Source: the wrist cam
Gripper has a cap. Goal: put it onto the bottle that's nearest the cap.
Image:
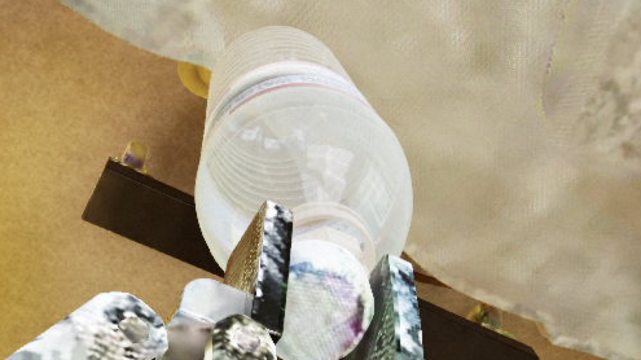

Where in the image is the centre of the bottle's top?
(326, 281)

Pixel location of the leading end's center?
(310, 292)

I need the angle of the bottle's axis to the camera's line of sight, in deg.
29.7

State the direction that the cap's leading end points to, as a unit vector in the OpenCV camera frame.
[-0.11, -0.34, 0.93]

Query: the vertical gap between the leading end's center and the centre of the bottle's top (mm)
3

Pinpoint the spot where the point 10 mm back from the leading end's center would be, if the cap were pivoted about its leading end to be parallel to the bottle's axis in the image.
(315, 315)

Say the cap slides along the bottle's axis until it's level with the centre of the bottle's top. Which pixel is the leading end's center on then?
(309, 286)

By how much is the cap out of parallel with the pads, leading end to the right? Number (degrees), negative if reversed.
+0.1

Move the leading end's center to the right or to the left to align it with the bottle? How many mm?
4 mm right

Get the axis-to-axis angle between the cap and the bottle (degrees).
1.5
